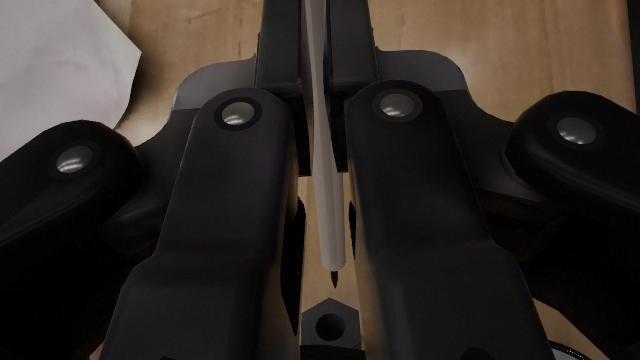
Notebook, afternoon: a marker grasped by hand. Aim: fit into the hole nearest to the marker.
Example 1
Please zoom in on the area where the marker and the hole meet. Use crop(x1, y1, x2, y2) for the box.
crop(230, 180, 410, 360)
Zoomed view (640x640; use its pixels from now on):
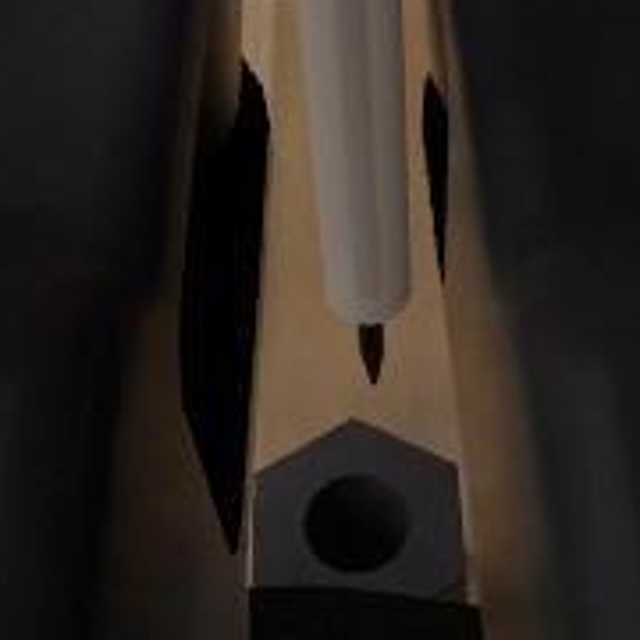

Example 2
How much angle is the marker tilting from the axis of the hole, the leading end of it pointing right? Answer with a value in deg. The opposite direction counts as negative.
-1

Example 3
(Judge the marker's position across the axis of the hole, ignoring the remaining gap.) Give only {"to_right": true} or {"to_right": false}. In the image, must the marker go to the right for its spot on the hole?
{"to_right": false}

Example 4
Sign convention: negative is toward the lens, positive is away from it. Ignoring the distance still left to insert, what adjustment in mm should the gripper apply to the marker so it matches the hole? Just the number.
2.2

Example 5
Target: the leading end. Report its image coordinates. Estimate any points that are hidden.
(374, 382)

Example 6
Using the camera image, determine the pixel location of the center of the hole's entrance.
(356, 522)

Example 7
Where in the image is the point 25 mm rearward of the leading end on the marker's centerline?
(364, 230)

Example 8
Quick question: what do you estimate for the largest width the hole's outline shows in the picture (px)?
106 px

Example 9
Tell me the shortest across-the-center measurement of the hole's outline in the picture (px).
99 px

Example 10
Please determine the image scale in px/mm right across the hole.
8.4

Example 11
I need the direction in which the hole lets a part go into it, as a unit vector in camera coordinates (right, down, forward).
[0.08, 0.73, 0.68]

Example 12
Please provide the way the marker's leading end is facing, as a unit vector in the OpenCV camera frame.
[0.06, 0.73, 0.68]

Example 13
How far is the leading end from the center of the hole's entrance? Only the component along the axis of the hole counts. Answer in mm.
32.7 mm

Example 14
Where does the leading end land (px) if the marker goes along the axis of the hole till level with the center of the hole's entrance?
(389, 536)
